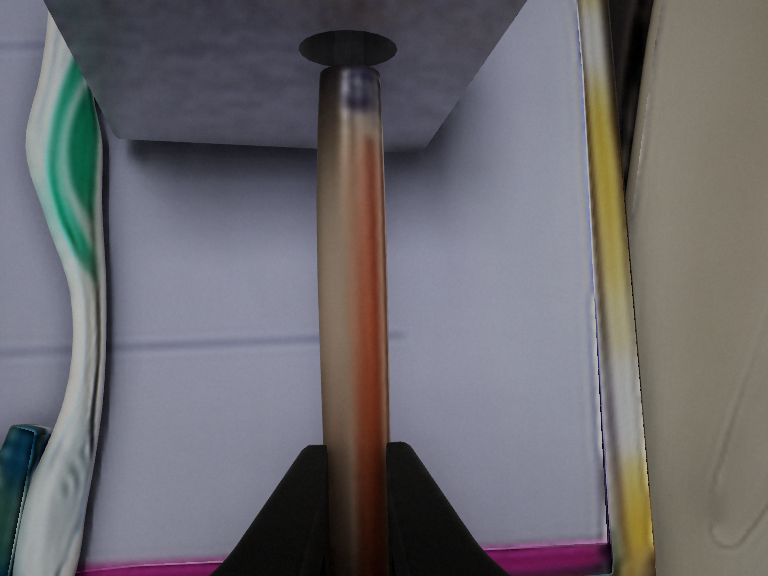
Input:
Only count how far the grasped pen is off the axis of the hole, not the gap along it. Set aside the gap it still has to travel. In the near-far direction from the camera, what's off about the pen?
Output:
It's too far from the camera.

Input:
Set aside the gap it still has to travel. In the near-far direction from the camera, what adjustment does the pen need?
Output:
Move it nearer the camera.

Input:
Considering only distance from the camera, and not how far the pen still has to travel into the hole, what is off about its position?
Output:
It is too far from the camera
